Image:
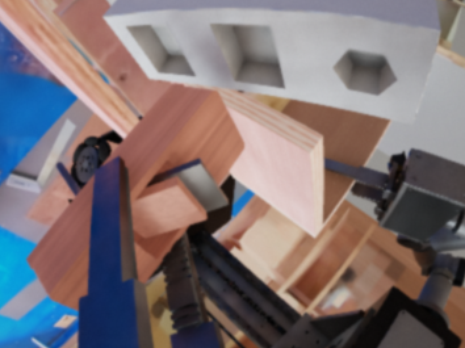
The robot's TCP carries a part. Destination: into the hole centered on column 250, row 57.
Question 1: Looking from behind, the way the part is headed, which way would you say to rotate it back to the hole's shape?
Clockwise.

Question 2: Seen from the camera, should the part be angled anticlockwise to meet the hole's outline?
No

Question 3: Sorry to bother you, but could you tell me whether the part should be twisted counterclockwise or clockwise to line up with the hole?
Clockwise

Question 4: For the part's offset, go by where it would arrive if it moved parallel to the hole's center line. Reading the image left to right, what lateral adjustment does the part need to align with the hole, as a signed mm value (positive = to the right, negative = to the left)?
+5.3 mm

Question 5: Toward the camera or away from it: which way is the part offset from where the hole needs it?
Away

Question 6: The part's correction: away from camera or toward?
Toward the camera.

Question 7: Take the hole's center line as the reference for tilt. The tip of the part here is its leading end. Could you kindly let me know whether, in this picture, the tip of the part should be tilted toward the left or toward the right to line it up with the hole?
The tip should be tilted toward the left.
